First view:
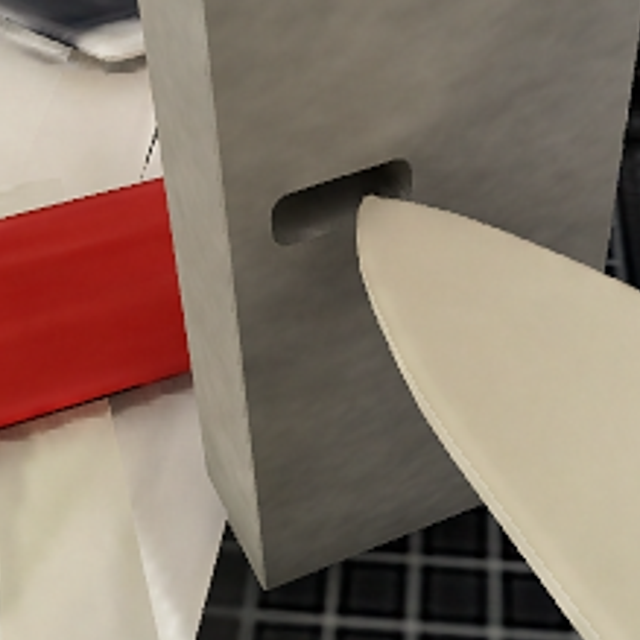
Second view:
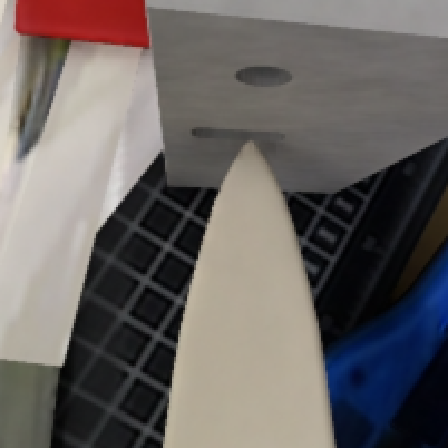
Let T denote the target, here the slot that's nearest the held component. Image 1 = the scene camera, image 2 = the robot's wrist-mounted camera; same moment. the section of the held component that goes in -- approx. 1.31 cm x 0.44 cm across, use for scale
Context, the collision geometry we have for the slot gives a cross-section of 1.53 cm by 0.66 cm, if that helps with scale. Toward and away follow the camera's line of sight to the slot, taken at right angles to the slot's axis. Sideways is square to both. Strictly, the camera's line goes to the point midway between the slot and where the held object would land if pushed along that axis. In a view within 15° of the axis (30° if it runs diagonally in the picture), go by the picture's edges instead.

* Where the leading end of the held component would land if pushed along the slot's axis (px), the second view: (251, 137)
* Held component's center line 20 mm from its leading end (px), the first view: (464, 296)
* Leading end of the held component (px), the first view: (366, 210)
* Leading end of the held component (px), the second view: (250, 142)
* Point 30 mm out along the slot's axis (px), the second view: (232, 324)
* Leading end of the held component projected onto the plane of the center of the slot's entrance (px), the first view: (363, 205)
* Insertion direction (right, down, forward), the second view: [0.02, -0.99, 0.16]
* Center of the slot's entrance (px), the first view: (342, 202)

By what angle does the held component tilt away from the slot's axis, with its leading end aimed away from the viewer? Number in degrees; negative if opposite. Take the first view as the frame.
12

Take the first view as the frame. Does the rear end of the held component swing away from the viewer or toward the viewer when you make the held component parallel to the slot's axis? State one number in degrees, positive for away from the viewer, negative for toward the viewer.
12

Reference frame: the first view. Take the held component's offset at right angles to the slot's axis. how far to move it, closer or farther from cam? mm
closer, 2.1 mm

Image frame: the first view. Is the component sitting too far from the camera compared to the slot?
Yes
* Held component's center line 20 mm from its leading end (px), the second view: (250, 260)
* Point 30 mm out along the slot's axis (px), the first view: (500, 405)

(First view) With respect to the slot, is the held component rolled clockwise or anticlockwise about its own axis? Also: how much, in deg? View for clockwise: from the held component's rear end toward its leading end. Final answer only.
Anticlockwise, 8 degrees
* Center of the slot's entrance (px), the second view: (238, 135)
